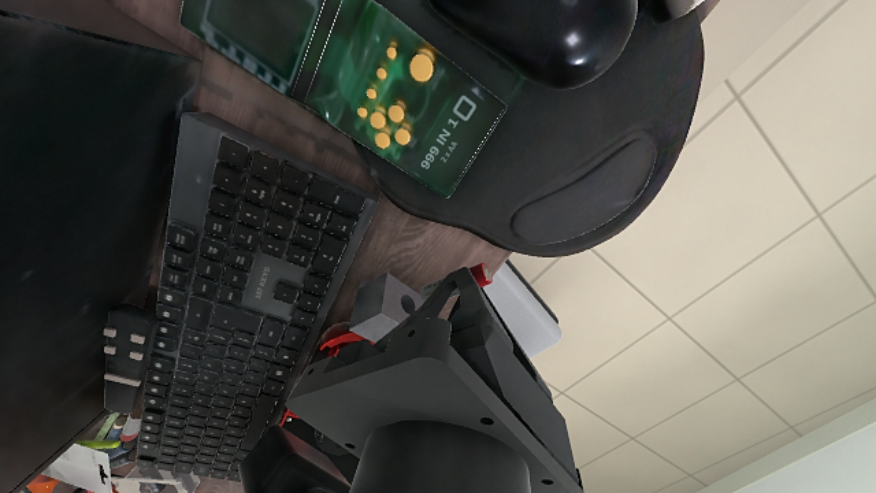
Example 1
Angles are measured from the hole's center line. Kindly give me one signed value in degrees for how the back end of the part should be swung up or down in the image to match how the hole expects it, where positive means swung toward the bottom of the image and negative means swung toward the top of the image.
-5°
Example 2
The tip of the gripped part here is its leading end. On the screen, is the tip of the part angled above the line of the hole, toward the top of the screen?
Yes
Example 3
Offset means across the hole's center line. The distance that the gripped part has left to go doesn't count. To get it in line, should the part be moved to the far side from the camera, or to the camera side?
To the far side from the camera, 8.1 mm.
